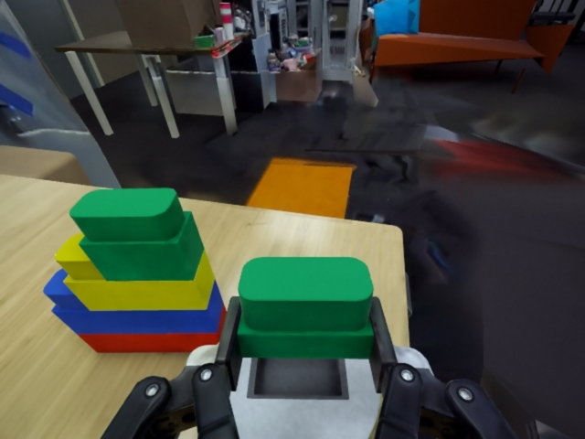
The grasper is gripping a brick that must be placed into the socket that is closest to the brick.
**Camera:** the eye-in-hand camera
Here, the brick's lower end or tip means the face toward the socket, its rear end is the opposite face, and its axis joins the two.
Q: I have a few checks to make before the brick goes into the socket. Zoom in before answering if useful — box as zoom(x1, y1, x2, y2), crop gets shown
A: zoom(160, 189, 410, 439)
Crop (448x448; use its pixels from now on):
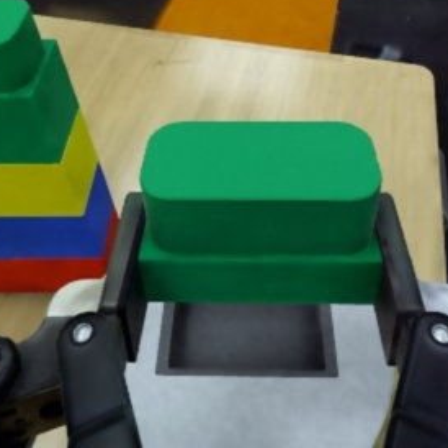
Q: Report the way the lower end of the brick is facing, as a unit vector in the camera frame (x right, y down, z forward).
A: [0.03, 0.84, 0.54]
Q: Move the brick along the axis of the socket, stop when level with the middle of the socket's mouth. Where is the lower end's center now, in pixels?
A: [260, 362]
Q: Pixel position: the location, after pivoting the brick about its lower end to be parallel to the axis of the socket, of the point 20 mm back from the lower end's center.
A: [259, 217]
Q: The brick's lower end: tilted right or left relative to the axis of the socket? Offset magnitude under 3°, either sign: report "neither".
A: neither
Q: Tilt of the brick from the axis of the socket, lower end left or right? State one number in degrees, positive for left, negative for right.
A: 1
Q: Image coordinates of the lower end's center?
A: [259, 253]
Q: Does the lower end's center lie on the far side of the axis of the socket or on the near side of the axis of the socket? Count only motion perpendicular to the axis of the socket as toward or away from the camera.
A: Near side
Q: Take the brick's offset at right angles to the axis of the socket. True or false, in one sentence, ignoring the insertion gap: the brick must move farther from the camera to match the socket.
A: True, it must move farther from the camera.
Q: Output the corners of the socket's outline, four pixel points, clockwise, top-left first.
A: [176, 286], [317, 287], [325, 370], [167, 368]
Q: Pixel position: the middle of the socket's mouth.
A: [246, 325]
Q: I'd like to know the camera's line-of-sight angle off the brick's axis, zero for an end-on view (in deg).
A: 36
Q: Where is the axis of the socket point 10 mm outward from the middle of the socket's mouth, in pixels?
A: [246, 316]
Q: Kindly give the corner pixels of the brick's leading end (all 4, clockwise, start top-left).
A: [162, 211], [357, 212], [377, 305], [145, 302]
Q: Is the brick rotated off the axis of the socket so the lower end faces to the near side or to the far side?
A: Near side
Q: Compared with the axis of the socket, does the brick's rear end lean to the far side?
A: Yes
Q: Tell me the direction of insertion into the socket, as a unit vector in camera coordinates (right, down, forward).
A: [0.03, 0.75, 0.66]
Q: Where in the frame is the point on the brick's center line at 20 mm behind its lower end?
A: [259, 208]
